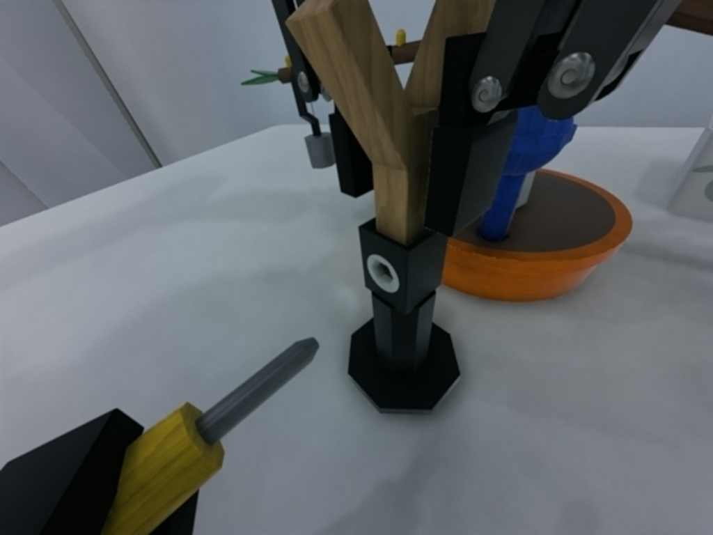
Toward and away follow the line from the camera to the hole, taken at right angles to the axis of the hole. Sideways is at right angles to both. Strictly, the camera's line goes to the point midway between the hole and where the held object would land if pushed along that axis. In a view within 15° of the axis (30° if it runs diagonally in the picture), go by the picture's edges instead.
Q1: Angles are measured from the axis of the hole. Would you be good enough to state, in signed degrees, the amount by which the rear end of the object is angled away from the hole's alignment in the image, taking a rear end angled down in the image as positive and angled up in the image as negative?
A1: +2°
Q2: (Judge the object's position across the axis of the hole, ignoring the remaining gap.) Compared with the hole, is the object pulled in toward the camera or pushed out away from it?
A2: Pulled in
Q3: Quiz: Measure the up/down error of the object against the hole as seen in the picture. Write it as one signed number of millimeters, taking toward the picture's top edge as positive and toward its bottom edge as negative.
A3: -4.2 mm
